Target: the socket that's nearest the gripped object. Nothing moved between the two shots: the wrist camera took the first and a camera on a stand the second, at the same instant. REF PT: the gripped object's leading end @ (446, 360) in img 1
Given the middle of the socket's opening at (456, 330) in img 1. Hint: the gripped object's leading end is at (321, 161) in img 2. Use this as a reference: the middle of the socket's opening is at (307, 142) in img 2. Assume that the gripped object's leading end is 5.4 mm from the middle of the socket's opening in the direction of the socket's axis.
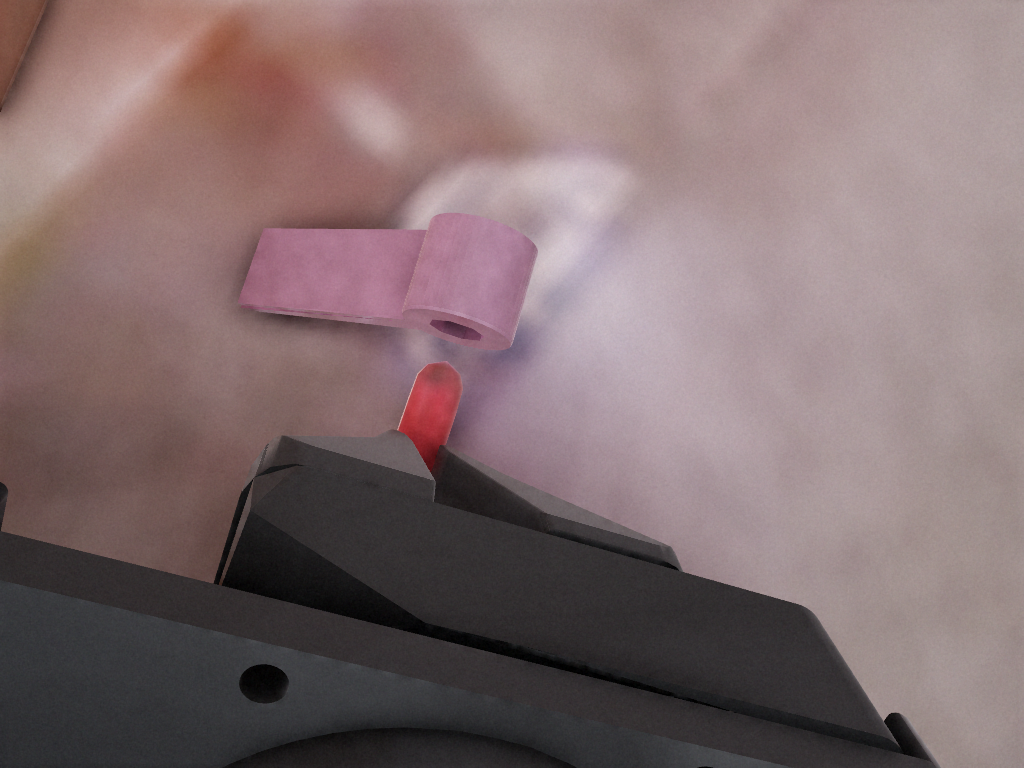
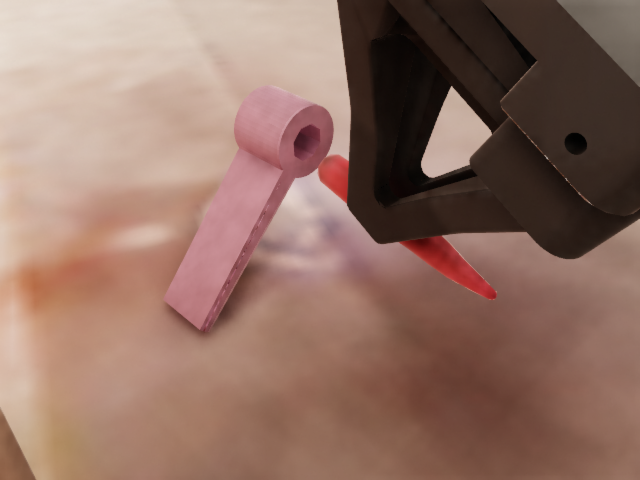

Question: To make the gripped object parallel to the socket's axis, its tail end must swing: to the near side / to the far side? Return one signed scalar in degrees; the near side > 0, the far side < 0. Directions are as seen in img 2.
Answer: 10
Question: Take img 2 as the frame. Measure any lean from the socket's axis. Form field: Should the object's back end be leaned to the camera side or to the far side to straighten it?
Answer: The back end should be leaned 10° to the camera side.
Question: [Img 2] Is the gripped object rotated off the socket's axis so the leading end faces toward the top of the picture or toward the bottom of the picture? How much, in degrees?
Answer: 11° up
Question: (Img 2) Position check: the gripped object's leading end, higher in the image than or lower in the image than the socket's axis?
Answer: Lower
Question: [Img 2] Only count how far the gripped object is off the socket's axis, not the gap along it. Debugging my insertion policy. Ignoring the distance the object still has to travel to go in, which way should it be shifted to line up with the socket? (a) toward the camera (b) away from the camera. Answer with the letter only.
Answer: a
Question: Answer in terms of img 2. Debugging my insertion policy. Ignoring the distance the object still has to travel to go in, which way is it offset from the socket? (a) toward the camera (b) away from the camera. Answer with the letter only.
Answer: b
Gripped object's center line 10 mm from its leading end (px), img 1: (430, 409)
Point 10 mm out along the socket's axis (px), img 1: (441, 379)
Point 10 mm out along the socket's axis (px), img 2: (332, 154)
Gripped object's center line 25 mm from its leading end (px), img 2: (387, 212)
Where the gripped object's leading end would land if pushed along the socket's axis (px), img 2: (308, 154)
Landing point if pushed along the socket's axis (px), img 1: (453, 334)
